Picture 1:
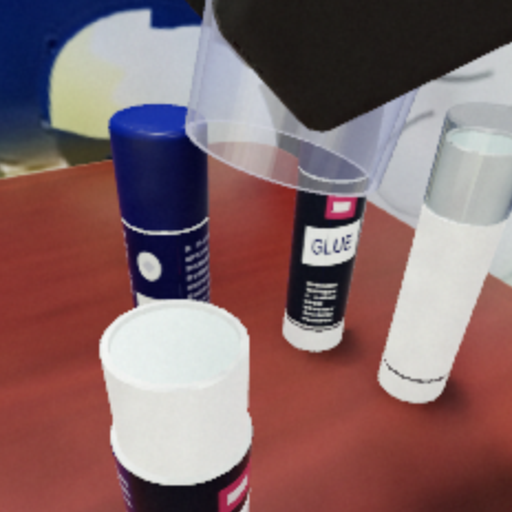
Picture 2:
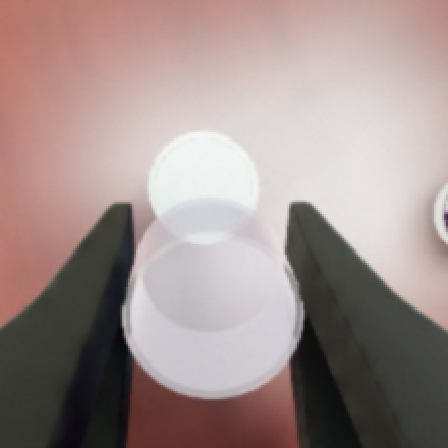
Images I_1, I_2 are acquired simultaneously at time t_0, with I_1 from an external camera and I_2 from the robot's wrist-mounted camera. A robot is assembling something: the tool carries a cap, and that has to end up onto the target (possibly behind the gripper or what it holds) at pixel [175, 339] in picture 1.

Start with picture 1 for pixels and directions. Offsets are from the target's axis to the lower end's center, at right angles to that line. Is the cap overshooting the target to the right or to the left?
right
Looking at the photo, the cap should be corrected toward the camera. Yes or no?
Yes
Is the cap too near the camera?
No
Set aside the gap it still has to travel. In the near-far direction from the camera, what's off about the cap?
It's too far from the camera.
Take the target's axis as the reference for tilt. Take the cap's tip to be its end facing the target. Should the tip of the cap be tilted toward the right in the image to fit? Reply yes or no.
yes
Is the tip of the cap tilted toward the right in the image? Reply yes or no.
no
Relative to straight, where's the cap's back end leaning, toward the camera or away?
It's leaning away from the camera.
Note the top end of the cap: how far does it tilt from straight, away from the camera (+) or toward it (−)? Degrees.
5°
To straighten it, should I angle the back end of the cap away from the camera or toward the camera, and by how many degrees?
Toward the camera, 5 degrees
